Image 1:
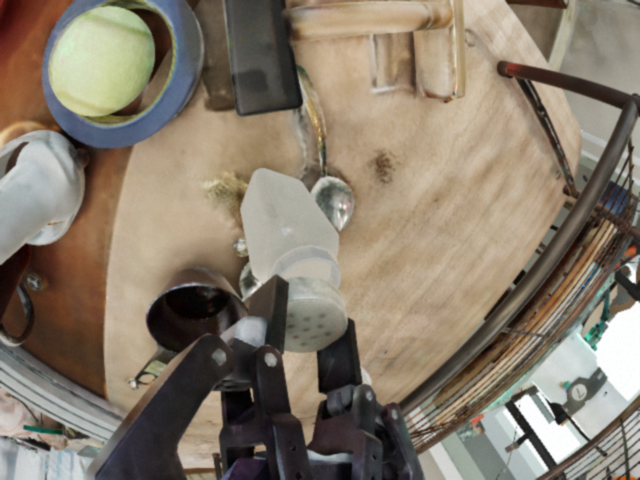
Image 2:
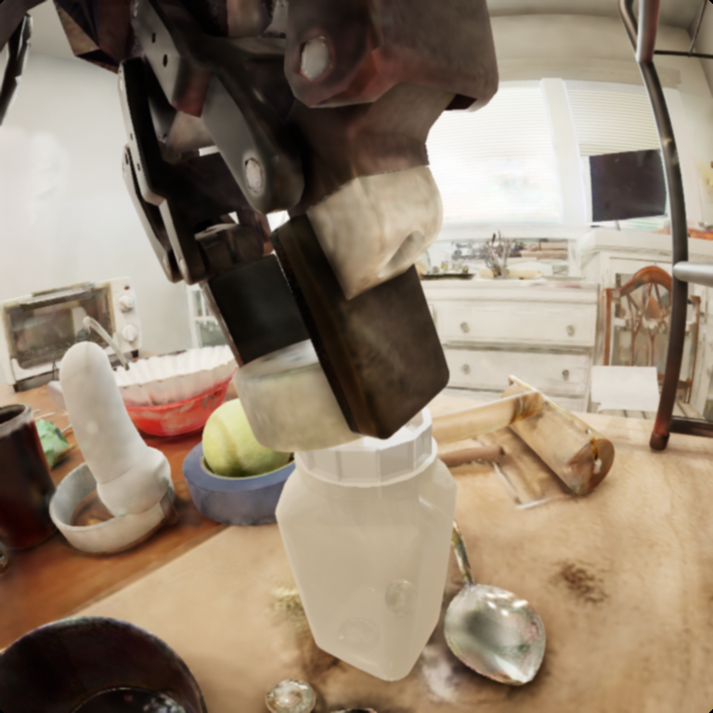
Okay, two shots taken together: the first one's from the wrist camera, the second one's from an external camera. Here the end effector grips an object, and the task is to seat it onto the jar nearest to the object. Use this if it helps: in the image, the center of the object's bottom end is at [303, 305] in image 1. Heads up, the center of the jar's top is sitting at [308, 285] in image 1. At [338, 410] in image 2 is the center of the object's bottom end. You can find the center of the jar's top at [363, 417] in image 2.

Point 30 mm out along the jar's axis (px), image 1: [328, 330]
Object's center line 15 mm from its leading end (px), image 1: [304, 328]
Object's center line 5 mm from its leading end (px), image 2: [331, 390]
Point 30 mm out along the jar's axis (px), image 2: [354, 299]
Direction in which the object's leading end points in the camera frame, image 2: [0.28, 0.94, 0.20]
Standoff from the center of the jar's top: 5.4 mm
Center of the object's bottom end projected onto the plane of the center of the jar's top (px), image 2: [340, 431]
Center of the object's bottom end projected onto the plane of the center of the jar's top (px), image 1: [300, 298]

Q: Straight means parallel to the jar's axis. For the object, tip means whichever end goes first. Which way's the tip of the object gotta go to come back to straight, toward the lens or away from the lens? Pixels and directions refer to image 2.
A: Away

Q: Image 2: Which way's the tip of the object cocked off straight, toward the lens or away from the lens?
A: Toward

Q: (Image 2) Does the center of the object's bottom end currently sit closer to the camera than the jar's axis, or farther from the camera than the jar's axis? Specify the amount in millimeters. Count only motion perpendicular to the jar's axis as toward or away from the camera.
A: Closer, 6.7 mm

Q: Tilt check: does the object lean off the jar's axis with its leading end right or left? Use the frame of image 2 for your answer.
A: Right

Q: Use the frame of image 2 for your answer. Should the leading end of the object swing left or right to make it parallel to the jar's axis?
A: Left

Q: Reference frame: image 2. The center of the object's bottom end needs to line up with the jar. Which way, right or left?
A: Right

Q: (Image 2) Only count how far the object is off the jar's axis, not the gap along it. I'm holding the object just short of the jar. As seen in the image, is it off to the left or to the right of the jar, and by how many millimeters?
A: To the left, 5.9 mm
